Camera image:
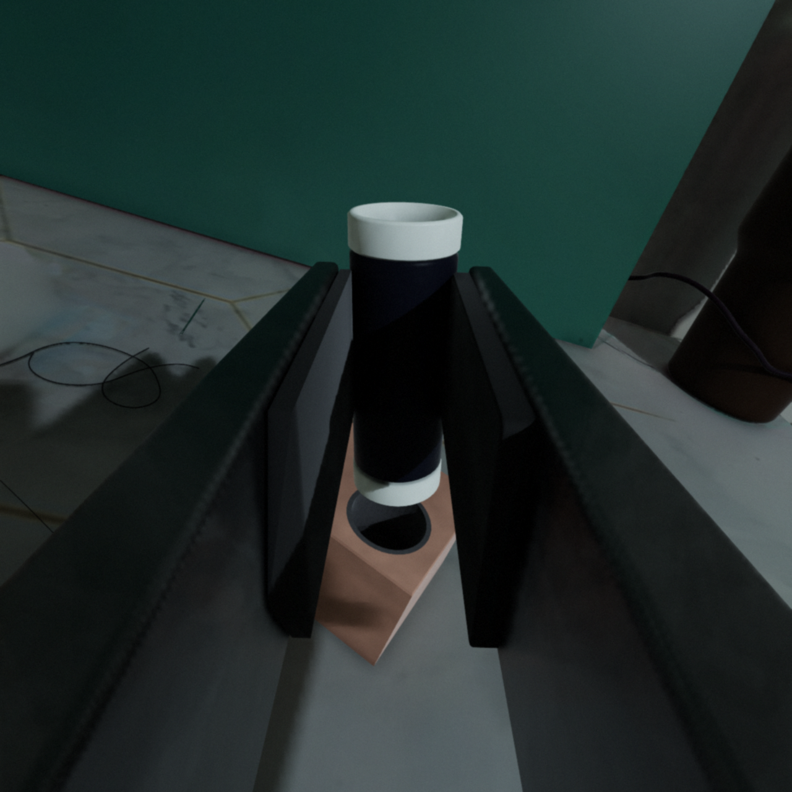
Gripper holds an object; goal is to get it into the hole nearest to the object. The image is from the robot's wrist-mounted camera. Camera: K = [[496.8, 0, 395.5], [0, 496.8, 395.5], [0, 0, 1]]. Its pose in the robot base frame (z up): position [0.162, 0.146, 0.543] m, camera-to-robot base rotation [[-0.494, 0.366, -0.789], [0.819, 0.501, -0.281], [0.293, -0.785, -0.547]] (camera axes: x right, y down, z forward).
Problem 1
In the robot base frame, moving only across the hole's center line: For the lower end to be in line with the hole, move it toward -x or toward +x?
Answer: -x
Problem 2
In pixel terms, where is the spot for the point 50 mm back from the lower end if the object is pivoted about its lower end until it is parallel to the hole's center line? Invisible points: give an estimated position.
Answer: [483, 272]
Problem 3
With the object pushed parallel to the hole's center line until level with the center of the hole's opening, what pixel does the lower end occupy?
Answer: [370, 541]
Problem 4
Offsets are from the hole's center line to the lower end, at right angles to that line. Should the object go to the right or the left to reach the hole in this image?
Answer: The right
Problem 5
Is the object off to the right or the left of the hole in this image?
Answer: The left
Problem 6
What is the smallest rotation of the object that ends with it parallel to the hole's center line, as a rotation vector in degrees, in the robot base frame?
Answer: [-16, -4, 0]
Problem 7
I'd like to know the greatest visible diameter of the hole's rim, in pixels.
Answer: 78 px
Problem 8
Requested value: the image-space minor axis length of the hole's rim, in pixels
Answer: 58 px
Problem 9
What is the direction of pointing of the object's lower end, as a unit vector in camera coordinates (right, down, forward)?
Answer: [-0.02, 0.86, 0.50]
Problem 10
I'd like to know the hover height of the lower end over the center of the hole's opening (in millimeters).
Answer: 22.6 mm
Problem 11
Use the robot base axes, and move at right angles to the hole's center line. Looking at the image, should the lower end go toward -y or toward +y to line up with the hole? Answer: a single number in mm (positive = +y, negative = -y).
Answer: -0.5
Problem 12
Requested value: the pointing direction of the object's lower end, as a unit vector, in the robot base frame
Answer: [-0.07, 0.27, -0.96]
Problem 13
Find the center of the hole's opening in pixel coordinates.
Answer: [389, 516]
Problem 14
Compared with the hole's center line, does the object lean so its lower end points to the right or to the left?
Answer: right
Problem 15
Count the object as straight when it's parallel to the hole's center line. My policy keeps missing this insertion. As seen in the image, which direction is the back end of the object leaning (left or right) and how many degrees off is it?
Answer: Left, 16 degrees
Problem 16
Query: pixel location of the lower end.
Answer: [396, 478]
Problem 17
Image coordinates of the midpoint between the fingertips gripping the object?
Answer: [401, 345]
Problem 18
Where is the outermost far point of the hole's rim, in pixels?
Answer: [400, 491]
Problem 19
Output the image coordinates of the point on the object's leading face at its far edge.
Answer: [407, 453]
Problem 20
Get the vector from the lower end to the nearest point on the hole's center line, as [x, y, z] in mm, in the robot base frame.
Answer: [-10.4, -0.5, 0.0]
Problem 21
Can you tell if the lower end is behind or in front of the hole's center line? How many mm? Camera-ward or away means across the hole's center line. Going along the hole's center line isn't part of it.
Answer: in front, 10.2 mm
